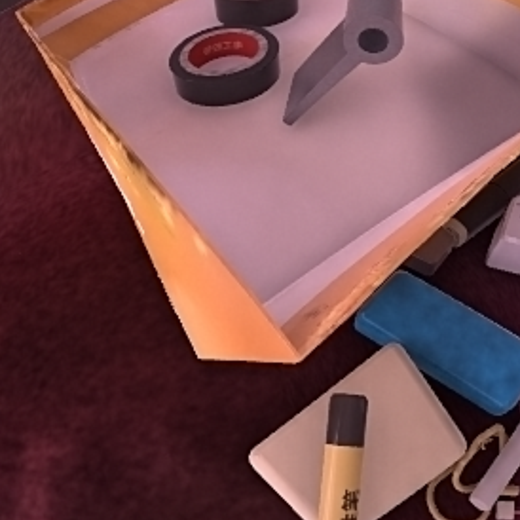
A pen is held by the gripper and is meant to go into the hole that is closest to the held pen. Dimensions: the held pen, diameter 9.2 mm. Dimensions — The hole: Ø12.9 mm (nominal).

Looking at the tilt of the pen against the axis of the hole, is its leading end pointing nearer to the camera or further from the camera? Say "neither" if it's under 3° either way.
nearer
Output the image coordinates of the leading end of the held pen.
(349, 394)
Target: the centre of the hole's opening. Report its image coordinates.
(373, 40)
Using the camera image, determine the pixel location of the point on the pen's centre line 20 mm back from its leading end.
(341, 478)
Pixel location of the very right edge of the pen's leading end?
(368, 396)
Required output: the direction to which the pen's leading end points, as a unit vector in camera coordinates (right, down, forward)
[0.09, -0.98, 0.17]
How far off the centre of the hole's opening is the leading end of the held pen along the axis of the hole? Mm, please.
147.5 mm
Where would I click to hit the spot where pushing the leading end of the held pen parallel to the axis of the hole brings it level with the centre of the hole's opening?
(372, 40)
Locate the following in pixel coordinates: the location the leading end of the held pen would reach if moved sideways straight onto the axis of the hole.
(350, 395)
